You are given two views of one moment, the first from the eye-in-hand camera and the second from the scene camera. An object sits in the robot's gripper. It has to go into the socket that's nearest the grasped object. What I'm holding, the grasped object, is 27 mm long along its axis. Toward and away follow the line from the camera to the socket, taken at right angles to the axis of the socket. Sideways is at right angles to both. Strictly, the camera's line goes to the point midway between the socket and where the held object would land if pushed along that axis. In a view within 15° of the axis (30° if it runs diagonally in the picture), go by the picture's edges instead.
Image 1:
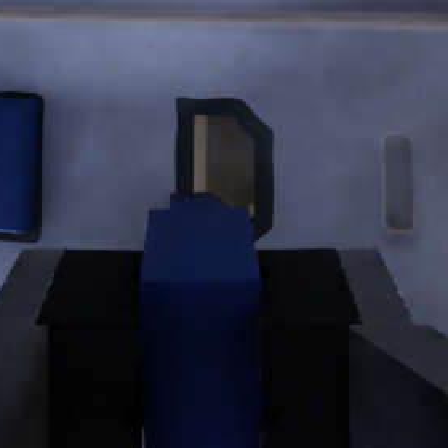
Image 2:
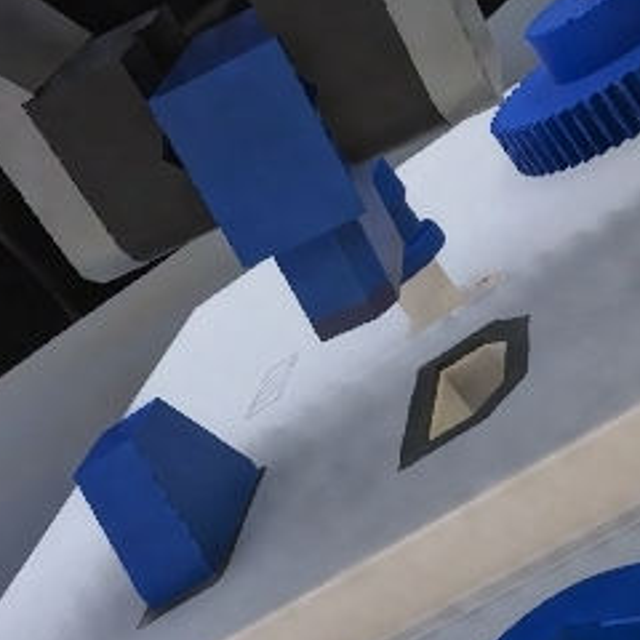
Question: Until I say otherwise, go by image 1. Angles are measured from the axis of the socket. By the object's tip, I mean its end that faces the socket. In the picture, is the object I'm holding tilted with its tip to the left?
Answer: Yes
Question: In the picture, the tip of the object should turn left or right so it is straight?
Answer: right
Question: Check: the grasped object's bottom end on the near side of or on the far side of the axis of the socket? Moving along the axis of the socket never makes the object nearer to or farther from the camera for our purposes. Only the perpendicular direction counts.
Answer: far side
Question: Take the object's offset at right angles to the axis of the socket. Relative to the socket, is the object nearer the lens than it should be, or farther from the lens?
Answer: Farther
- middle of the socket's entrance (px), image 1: (223, 175)
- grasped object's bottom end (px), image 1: (201, 252)
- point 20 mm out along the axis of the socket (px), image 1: (198, 217)
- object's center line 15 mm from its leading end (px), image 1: (200, 316)
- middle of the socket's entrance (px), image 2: (466, 380)
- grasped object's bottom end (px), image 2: (365, 287)
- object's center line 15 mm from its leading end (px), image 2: (292, 154)
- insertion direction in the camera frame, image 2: [0.59, 0.75, 0.31]
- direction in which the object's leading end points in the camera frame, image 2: [0.43, 0.78, 0.46]
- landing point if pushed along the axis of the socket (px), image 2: (460, 407)
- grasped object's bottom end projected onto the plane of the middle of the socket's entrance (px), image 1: (221, 213)
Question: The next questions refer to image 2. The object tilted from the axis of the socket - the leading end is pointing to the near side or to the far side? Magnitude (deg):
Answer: 9.1° to the far side
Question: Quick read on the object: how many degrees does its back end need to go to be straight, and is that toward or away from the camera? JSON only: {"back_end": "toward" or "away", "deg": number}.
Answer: {"back_end": "away", "deg": 9.1}
